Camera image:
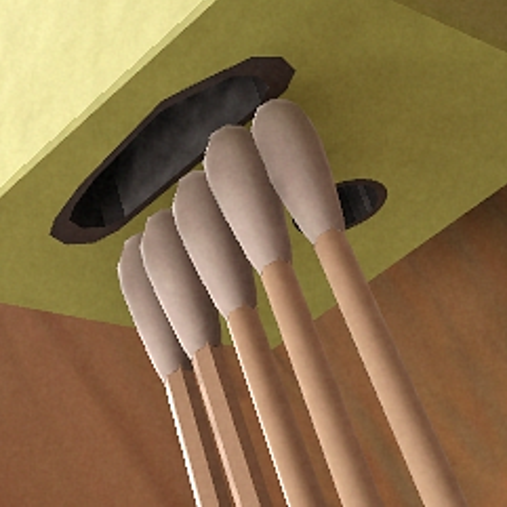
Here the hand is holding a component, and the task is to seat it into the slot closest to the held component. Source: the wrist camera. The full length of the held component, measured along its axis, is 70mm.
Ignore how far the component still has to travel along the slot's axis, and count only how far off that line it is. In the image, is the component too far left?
No
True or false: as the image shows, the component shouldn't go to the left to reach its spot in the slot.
False
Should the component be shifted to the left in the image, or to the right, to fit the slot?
It should be shifted to the left.
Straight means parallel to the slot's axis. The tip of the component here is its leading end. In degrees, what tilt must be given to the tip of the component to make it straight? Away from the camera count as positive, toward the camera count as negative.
-12°
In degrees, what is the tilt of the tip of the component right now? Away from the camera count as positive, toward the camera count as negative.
+12°
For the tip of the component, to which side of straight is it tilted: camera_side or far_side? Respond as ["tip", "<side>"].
["tip", "far_side"]
